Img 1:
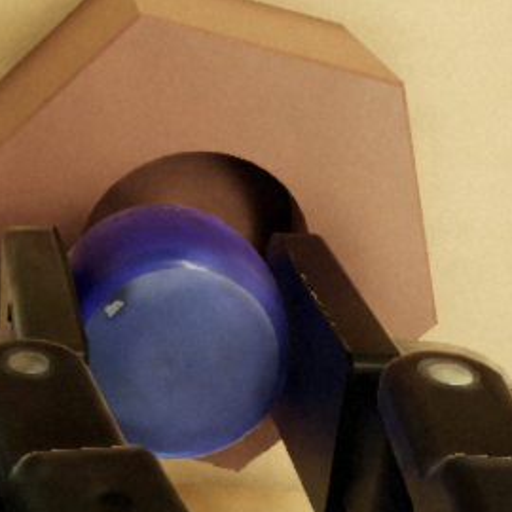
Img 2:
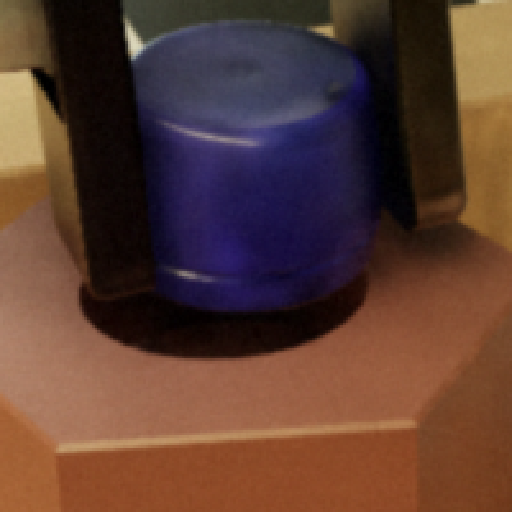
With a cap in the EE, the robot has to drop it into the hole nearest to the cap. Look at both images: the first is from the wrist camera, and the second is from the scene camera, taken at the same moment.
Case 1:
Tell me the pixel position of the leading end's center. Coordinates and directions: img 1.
(157, 302)
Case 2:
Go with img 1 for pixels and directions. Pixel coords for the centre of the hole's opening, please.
(192, 260)
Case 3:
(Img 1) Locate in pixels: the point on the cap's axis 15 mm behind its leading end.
(170, 342)
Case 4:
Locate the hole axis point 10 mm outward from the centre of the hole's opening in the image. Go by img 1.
(202, 290)
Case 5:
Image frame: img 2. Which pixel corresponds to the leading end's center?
(247, 243)
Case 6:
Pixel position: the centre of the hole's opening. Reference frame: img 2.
(224, 286)
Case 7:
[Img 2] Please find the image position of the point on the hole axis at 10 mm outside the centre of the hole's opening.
(219, 205)
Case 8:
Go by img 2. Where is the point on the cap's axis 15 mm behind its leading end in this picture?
(243, 127)
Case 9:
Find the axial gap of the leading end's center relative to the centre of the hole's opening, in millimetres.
1.7
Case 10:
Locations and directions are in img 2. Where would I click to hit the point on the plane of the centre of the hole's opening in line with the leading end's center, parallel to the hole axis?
(248, 256)
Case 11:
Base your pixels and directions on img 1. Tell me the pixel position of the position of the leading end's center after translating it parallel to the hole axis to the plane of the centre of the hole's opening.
(156, 297)
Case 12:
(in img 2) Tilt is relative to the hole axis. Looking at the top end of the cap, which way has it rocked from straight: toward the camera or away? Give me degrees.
Toward the camera, 5°
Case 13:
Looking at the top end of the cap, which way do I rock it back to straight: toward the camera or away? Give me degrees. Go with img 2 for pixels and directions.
Away from the camera, 5°
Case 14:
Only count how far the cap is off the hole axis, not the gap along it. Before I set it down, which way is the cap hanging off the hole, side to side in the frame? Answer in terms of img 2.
Right
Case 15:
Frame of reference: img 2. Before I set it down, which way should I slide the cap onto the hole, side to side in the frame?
Left
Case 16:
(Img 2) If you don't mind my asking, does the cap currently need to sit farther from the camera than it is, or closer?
closer
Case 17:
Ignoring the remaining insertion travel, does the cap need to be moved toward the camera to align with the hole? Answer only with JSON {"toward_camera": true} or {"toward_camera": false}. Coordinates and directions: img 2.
{"toward_camera": true}
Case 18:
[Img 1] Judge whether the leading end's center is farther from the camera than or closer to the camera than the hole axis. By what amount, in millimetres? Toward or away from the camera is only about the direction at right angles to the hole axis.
4.2 mm farther
